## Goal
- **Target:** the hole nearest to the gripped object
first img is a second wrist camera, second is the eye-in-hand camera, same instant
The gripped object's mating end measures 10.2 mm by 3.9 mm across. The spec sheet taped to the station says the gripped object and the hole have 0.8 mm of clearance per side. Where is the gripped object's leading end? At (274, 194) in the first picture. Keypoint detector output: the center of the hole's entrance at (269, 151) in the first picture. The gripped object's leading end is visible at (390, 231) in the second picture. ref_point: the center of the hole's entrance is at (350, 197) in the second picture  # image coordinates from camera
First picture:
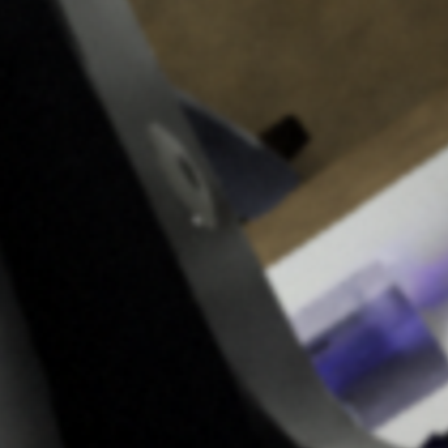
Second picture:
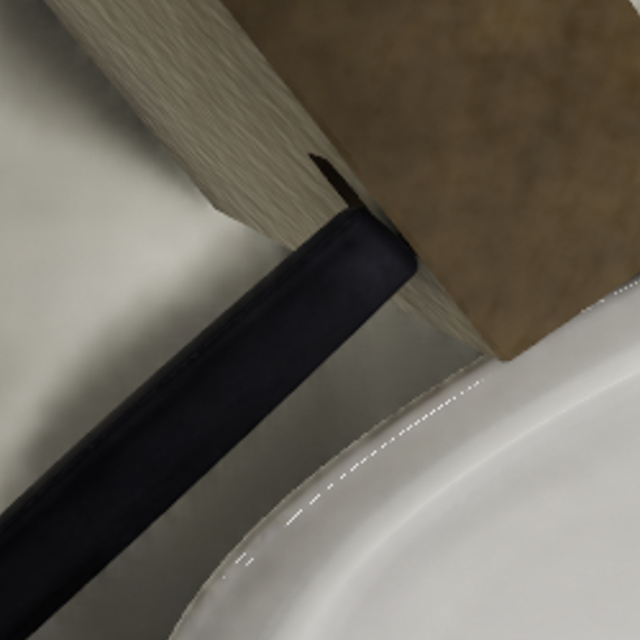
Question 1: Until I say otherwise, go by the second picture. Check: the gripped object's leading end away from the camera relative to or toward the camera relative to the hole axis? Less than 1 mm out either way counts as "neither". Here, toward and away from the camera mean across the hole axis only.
Toward

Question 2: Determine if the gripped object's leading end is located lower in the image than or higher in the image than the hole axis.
Lower

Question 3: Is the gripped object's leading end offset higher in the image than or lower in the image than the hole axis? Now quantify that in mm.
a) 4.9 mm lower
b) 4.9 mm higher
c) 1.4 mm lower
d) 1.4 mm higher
a

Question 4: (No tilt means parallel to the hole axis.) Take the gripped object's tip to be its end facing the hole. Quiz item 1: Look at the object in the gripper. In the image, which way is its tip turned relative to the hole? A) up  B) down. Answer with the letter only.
A

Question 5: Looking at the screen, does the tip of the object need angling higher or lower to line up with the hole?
Lower
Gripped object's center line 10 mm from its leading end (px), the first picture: (251, 183)
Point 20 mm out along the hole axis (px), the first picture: (231, 111)
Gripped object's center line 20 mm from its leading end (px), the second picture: (230, 378)
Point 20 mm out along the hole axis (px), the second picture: (183, 327)
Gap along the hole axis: 0.4 mm
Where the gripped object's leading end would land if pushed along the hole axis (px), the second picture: (394, 229)
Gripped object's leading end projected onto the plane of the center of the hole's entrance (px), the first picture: (275, 194)
